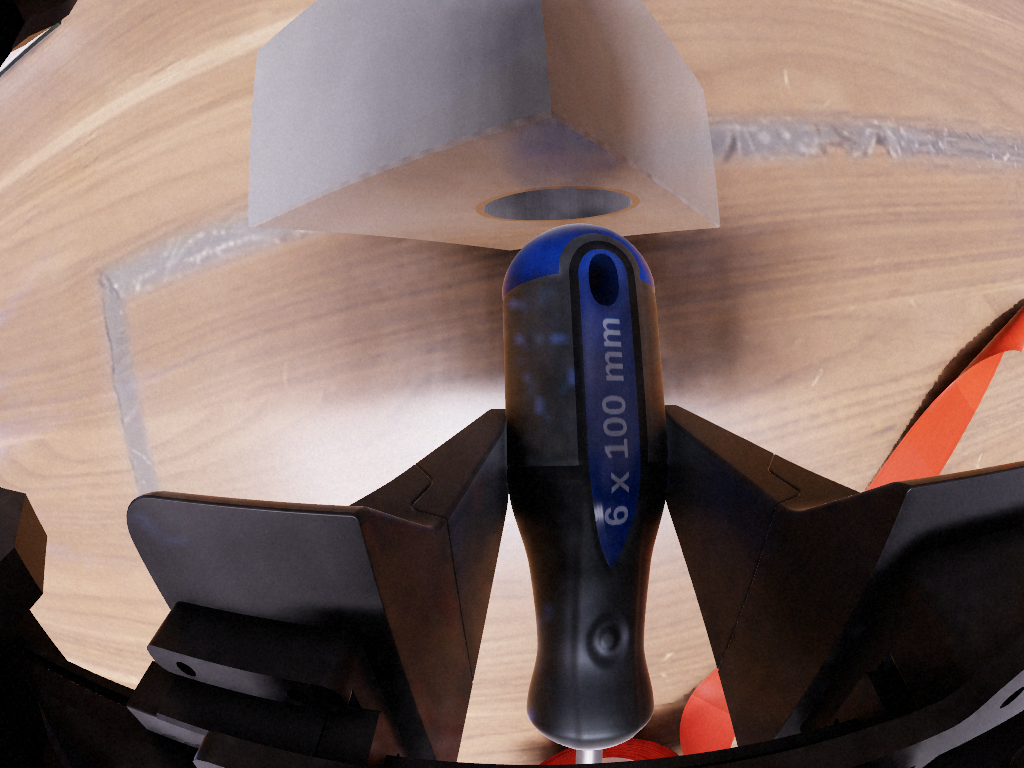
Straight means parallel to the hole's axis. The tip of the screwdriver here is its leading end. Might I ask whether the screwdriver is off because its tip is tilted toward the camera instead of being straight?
No
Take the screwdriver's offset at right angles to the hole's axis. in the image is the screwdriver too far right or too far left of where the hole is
too far right
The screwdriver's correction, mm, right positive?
-3.5 mm
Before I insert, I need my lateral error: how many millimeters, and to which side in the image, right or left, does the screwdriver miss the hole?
3.5 mm, right
